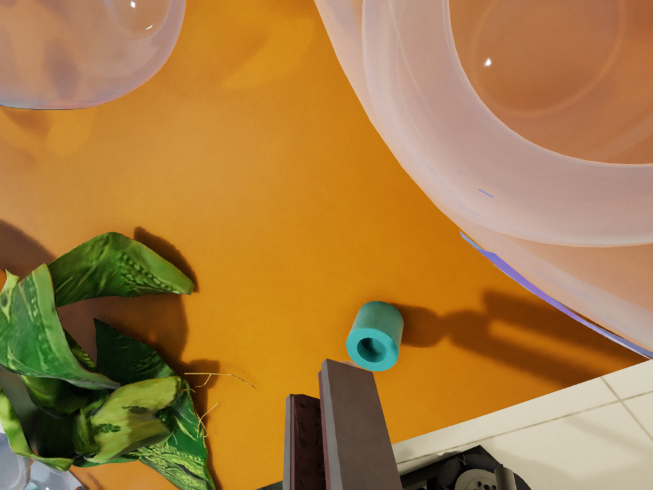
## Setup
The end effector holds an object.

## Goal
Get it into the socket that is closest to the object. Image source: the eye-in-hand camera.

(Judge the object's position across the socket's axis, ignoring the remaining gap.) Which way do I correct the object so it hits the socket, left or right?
right
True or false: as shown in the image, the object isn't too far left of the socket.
False
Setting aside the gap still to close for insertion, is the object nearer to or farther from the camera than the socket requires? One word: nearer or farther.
nearer
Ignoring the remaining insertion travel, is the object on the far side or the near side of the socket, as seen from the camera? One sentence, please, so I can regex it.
It is on the near side.
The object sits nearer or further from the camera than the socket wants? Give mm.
Nearer, 4.8 mm.
